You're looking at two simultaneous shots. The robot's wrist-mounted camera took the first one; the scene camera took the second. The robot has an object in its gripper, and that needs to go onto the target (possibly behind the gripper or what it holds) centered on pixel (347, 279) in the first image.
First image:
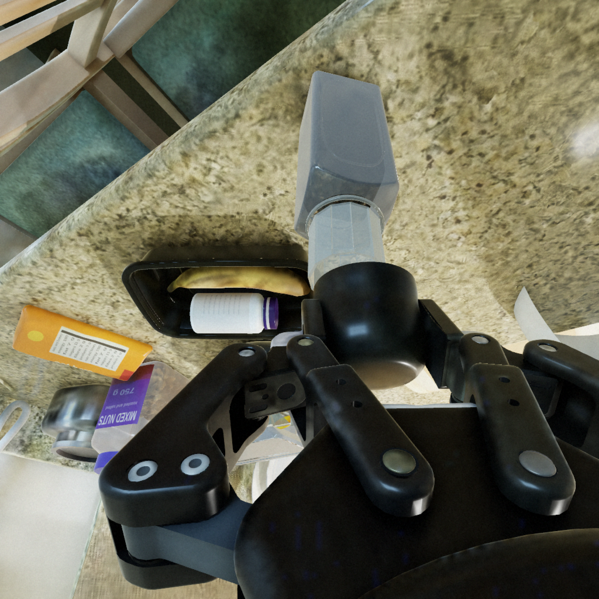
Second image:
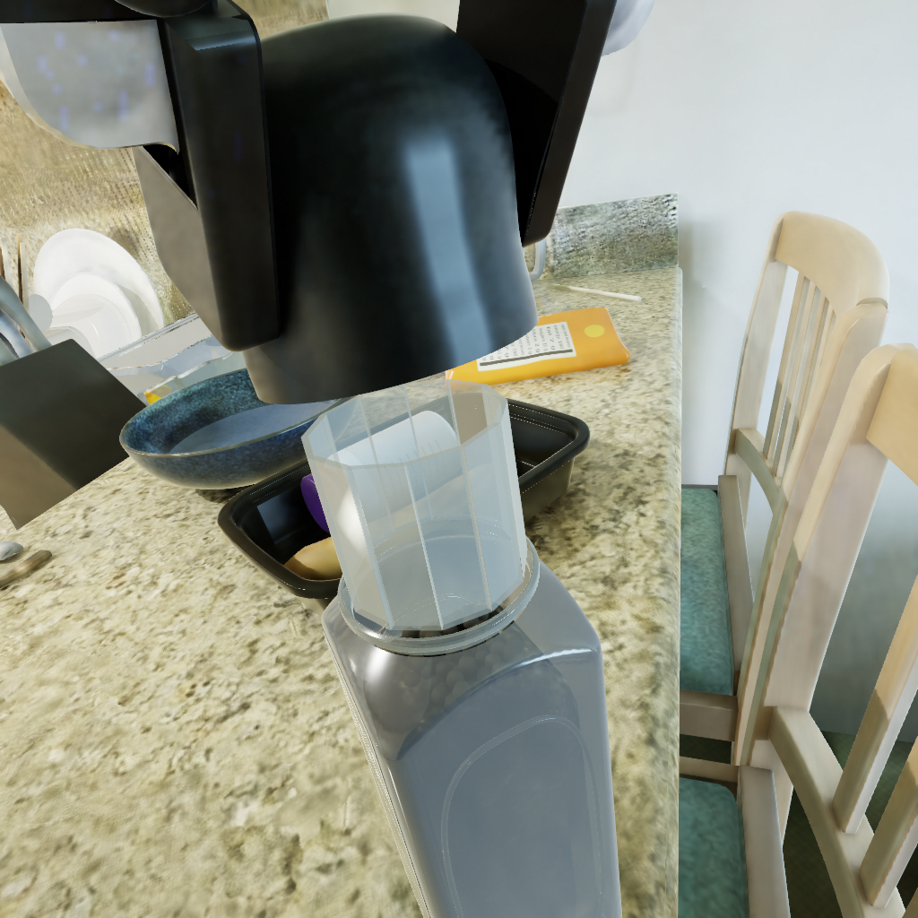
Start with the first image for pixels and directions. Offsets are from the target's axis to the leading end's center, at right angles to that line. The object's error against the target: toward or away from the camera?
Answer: Toward
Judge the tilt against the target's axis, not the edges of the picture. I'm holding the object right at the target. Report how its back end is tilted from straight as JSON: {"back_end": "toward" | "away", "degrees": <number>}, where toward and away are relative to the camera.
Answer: {"back_end": "away", "degrees": 7.3}
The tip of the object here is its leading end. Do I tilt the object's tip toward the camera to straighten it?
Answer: No.
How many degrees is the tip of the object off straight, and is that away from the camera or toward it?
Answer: 7.3°, toward the camera
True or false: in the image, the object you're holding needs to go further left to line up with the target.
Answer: True
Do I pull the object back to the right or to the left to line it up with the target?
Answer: left
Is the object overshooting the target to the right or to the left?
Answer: right
